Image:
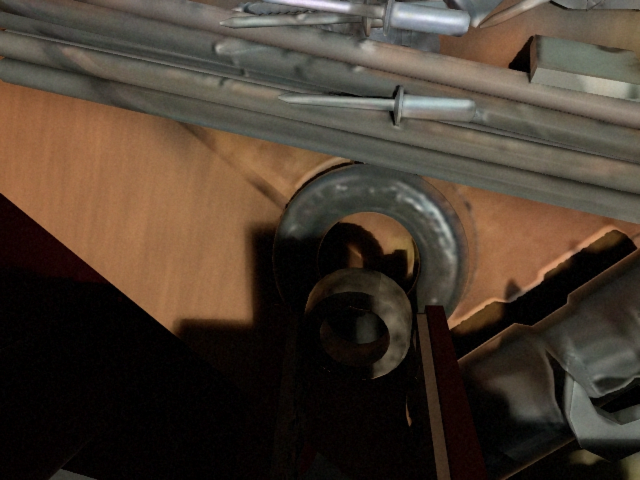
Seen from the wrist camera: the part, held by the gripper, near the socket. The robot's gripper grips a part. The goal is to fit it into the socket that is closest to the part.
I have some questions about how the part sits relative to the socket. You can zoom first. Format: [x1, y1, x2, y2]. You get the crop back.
[230, 150, 520, 440]
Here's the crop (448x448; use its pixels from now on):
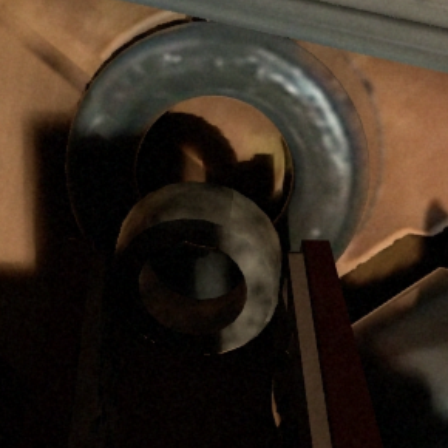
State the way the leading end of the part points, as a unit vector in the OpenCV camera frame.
[0.17, -0.36, 0.92]
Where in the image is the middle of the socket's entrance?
(211, 180)
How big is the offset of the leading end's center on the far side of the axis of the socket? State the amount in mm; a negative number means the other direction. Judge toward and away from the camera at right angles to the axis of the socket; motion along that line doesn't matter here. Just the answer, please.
+6
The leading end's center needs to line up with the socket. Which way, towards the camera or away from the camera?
towards
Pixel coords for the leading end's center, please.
(198, 256)
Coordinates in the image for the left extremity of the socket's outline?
(114, 157)
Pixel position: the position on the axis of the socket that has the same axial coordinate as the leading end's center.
(202, 216)
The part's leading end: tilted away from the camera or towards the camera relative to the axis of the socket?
towards
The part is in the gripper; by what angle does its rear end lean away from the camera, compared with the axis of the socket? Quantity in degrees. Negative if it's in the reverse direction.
+10
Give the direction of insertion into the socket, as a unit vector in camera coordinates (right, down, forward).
[0.16, -0.18, 0.97]
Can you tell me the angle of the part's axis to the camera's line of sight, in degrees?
31 deg
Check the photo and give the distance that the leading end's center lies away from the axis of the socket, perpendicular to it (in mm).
6 mm
